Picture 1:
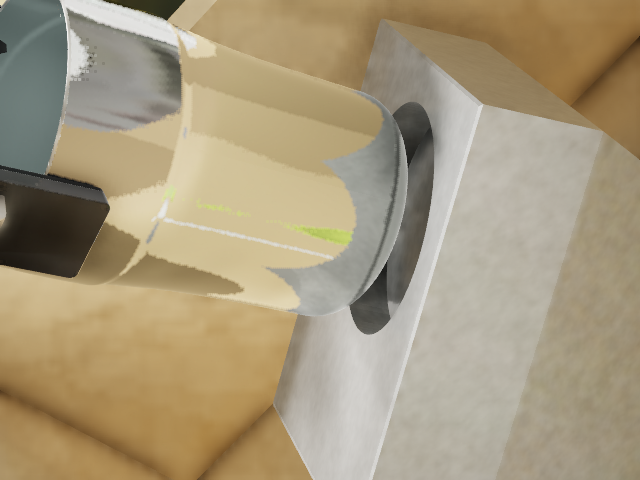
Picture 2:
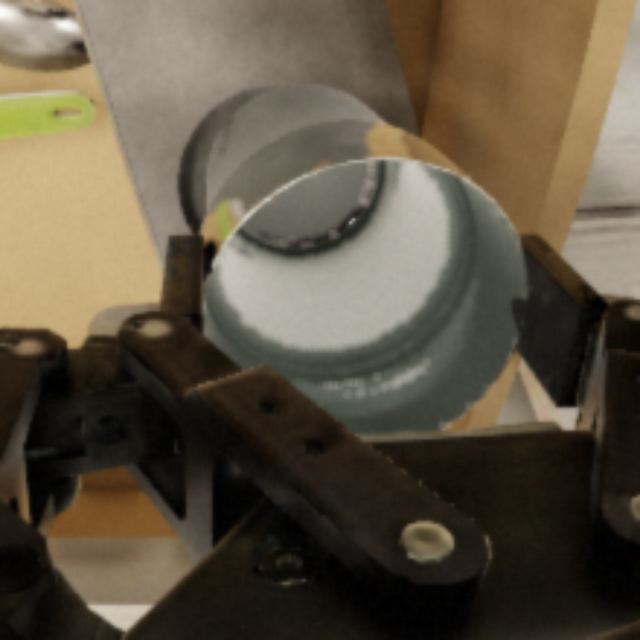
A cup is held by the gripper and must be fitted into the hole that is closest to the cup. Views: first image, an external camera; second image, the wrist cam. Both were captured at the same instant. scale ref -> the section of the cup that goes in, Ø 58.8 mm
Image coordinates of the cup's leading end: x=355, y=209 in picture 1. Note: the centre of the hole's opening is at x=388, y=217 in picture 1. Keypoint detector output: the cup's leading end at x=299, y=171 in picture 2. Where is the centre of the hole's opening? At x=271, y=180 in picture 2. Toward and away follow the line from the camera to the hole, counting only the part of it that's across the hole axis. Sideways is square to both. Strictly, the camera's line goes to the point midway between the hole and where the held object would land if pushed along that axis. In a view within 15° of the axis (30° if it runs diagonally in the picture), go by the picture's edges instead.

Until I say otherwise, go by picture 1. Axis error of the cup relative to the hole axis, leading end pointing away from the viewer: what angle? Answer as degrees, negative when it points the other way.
13
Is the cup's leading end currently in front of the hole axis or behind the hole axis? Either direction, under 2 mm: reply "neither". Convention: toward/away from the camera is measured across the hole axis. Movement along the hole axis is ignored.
Behind
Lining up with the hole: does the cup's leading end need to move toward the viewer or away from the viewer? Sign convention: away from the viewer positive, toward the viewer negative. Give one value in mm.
-8
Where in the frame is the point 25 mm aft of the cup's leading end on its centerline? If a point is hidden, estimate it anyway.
x=271, y=188
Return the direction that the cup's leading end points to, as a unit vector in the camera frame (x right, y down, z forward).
[0.85, 0.21, 0.49]
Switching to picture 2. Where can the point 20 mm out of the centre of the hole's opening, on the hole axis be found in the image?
x=290, y=192
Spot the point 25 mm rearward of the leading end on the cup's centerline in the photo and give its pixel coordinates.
x=311, y=198
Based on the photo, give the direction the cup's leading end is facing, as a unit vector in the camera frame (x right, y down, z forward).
[-0.08, -0.30, 0.95]
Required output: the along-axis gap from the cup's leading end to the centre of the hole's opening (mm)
7
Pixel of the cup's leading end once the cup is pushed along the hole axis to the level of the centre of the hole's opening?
x=292, y=168
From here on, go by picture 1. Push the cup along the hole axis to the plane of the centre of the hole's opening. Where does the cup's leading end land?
x=379, y=214
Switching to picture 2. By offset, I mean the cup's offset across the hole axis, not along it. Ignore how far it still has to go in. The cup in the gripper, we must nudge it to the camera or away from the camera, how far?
To the camera, 4 mm.
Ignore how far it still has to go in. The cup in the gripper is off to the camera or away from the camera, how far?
Away from the camera, 4 mm.
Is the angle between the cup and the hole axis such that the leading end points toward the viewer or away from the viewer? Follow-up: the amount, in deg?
5° away
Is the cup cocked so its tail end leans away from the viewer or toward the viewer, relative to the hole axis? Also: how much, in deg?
5° toward
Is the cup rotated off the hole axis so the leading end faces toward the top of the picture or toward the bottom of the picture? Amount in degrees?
12° up
